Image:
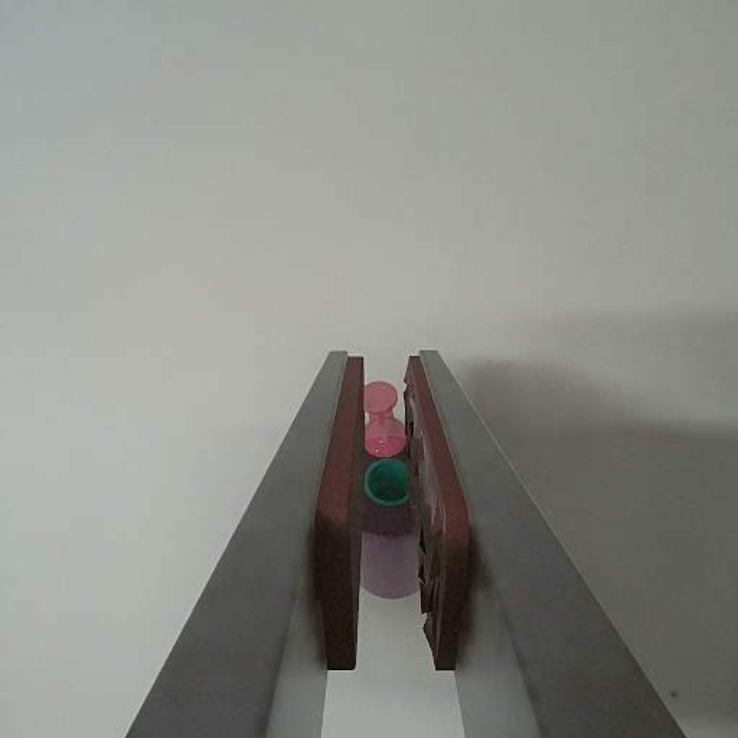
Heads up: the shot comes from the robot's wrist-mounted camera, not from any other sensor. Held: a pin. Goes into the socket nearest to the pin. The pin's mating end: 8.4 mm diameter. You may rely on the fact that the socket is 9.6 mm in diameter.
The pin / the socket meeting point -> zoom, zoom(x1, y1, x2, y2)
zoom(250, 340, 460, 550)
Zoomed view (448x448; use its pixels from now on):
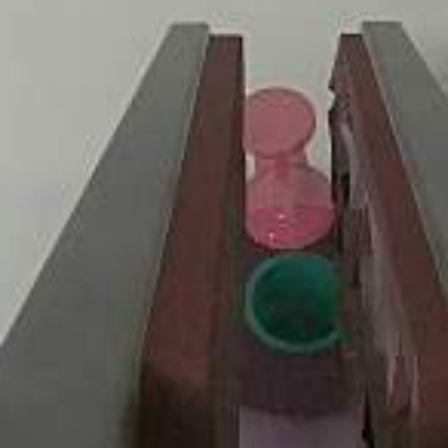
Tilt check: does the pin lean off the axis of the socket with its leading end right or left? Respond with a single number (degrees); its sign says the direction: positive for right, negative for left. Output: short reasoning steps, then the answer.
Leading end at (299, 270)
20 mm back along its center line: (277, 143)
If it were straight, that would be at (296, 139)
The difference has a component of 18.6 px left
At about 11.67 px/mm, that's 18.6 / 11.67 = 1.6 mm
Its tail end leans asin(1.6 / 20) = 5° that way, so its leading end points right
So: 5
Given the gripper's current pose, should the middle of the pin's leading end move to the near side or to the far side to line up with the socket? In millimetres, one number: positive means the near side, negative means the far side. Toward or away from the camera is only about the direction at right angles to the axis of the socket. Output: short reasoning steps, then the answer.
Leading end at (299, 270), socket at (298, 299)
Gap along the axis ≈ 1.2 mm
Pushed straight in, it lands at (299, 277)
Its miss has a component of 21.8 px to the far side
Scale that way ≈ 8.61 px/mm
Offset = 21.8 / 8.61 = 2.5 mm
So: 2.5
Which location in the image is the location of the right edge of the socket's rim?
(346, 299)
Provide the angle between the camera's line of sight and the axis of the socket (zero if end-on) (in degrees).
31°
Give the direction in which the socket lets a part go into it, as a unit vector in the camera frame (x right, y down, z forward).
[0.05, 0.73, 0.68]
